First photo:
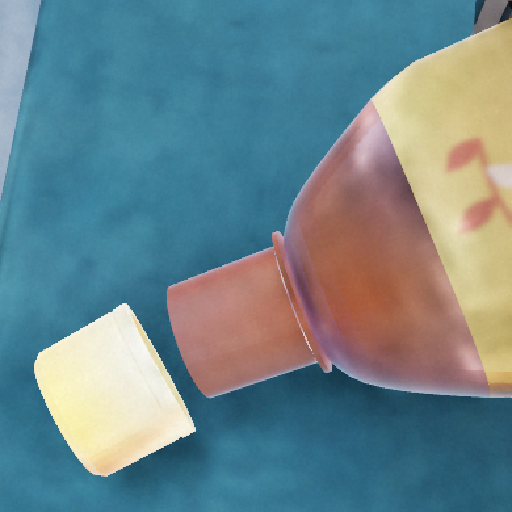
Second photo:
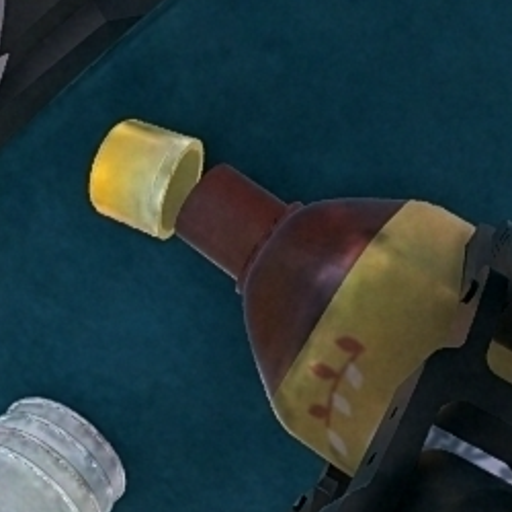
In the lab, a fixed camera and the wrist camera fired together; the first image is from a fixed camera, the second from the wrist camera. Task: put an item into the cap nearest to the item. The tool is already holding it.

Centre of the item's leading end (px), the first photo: (190,342)
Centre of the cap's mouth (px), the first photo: (160,366)
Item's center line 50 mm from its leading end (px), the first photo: (432,250)
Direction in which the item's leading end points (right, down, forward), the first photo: [-0.88, 0.34, 0.33]
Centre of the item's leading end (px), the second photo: (202,200)
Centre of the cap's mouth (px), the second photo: (181,190)
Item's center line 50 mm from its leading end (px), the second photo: (349,300)
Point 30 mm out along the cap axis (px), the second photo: (276,224)
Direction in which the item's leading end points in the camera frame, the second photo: [-0.78, -0.51, 0.36]
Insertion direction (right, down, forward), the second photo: [-0.92, -0.31, 0.25]
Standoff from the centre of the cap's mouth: 8.1 mm
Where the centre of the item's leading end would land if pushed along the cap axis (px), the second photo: (177,190)
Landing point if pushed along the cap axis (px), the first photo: (156,360)
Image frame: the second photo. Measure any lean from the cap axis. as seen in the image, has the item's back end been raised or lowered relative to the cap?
it's been lowered.
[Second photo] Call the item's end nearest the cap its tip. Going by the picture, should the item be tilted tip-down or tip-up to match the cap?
tip-down
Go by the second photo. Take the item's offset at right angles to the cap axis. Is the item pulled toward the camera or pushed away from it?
pulled
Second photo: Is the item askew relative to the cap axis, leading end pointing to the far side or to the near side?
Far side
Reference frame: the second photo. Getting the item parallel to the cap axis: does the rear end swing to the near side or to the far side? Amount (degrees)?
Far side, 6 degrees
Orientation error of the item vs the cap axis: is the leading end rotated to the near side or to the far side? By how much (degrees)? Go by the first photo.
Far side, 12 degrees
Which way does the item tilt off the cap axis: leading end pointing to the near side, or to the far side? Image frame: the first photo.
Far side
